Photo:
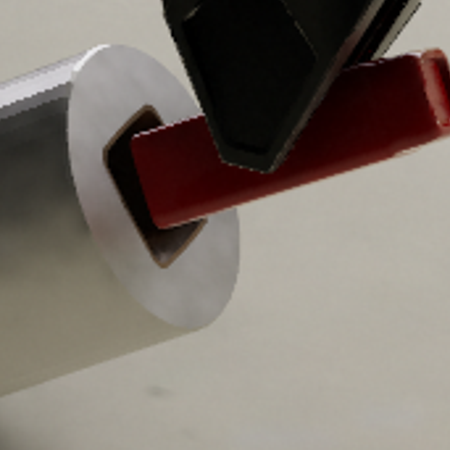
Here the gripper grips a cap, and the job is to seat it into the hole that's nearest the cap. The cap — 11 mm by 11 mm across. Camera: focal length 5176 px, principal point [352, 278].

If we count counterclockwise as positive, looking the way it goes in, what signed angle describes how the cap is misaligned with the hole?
-18°
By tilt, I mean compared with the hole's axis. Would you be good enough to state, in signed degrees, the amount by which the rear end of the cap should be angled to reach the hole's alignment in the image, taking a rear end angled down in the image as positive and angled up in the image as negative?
-2°
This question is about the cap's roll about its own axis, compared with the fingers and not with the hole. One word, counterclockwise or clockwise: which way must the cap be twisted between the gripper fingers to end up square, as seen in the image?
counterclockwise
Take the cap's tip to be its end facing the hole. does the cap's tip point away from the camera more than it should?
no
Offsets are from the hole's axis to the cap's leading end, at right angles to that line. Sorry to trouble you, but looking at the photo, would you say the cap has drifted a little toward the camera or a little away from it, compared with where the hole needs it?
toward
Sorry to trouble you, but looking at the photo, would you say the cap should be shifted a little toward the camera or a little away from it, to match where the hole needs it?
away
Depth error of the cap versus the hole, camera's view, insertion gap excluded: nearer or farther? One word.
nearer
